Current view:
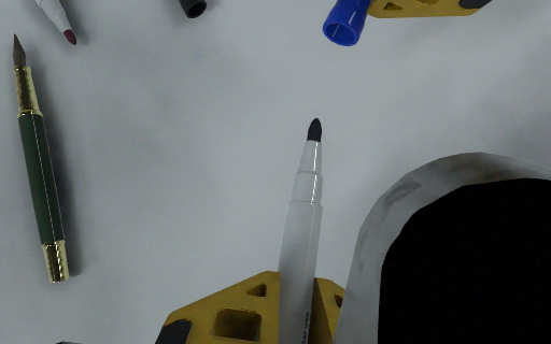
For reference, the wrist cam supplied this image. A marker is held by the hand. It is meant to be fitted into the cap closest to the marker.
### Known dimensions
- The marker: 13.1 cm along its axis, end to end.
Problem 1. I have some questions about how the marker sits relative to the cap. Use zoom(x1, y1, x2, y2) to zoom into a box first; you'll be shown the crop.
zoom(190, 0, 430, 240)
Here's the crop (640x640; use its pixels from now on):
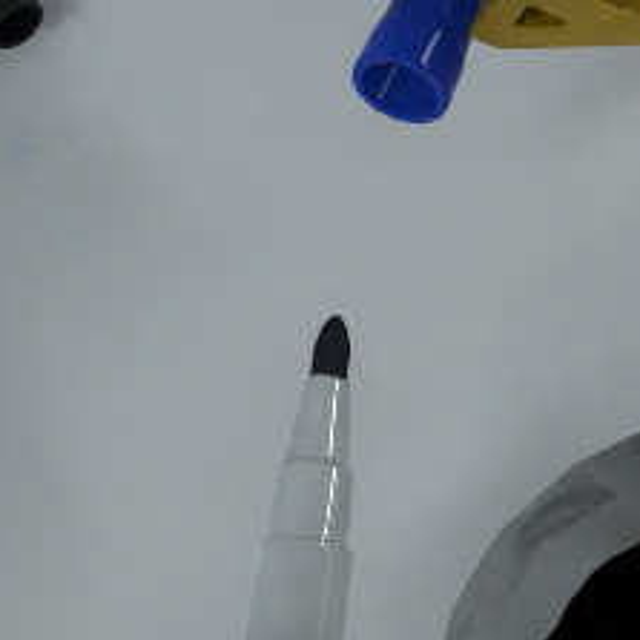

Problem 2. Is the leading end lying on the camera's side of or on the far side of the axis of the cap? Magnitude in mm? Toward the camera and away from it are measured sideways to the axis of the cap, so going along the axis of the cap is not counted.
2.6 mm to the camera's side

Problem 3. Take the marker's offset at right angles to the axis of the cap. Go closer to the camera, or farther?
Farther.

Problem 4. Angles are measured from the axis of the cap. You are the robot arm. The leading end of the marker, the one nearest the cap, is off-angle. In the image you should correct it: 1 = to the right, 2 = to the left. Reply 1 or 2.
1

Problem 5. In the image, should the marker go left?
Yes
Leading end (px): (336, 316)
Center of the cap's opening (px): (398, 91)
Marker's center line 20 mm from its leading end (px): (315, 471)
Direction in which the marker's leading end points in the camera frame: [0.15, -0.97, 0.21]
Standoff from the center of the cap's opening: 33.6 mm
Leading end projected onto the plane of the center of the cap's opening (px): (435, 94)
